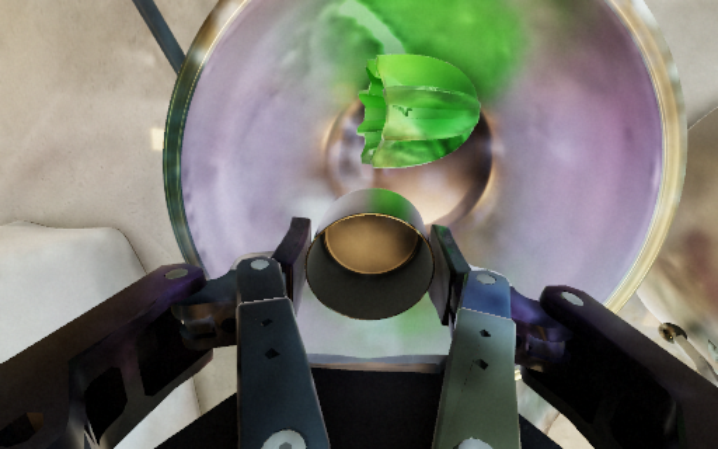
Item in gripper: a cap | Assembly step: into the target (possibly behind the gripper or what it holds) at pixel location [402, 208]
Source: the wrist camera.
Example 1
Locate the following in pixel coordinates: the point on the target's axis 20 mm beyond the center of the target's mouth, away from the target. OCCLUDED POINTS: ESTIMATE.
[403, 226]

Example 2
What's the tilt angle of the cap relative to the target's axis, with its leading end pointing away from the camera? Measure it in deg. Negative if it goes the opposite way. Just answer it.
-5

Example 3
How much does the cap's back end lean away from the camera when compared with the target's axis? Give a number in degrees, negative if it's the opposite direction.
5

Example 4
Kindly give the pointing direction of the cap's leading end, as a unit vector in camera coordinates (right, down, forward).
[0.02, -0.43, 0.90]

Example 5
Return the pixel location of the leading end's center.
[371, 234]

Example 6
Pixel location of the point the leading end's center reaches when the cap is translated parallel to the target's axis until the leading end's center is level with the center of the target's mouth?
[372, 229]

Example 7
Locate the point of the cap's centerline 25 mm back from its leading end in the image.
[372, 268]

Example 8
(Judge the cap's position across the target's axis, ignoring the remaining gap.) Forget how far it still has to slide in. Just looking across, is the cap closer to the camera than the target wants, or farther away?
farther away

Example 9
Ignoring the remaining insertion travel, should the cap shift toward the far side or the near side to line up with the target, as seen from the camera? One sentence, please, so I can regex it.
It should shift toward the near side.

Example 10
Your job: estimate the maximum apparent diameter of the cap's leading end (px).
105 px

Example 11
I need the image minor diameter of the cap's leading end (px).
91 px

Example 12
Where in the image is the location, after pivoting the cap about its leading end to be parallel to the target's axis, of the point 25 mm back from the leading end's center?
[366, 262]

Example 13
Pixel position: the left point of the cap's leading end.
[319, 231]
